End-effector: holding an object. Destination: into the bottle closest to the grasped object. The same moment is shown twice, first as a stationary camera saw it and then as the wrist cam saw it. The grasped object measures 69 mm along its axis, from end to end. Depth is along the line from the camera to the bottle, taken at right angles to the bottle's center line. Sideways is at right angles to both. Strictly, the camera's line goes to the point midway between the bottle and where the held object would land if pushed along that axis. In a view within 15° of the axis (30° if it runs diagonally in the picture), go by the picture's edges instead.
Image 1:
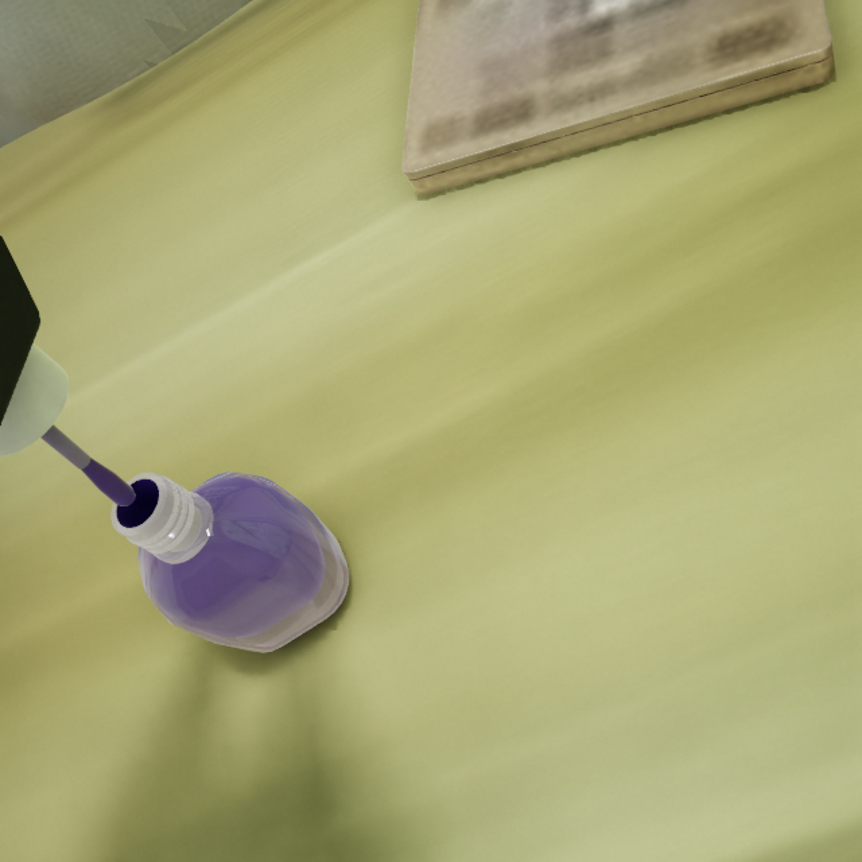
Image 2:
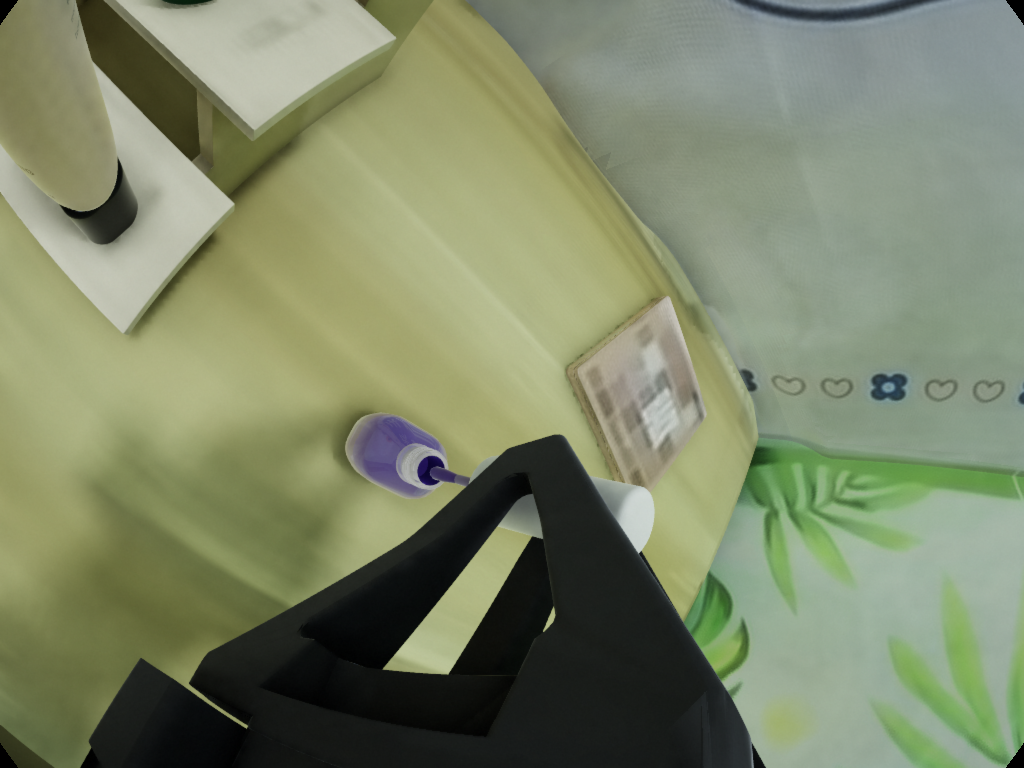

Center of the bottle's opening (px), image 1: (137, 502)
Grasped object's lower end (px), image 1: (128, 499)
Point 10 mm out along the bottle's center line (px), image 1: (97, 480)
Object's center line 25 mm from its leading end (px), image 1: (33, 419)
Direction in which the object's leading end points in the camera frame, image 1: [0.34, 0.55, 0.76]
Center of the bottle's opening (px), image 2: (431, 470)
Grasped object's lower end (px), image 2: (433, 472)
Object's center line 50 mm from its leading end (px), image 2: (563, 506)
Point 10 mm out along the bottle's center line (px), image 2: (446, 477)
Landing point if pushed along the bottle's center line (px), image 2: (430, 470)
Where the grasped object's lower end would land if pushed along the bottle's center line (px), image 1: (136, 504)
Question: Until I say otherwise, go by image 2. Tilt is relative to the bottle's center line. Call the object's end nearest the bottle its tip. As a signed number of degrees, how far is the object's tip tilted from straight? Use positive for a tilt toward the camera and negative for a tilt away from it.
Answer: +7°
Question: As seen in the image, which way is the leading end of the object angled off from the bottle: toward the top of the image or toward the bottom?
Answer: bottom
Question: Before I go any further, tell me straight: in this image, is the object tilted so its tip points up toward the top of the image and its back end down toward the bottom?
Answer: No
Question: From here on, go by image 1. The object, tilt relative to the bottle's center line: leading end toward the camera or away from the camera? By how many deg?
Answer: 0°
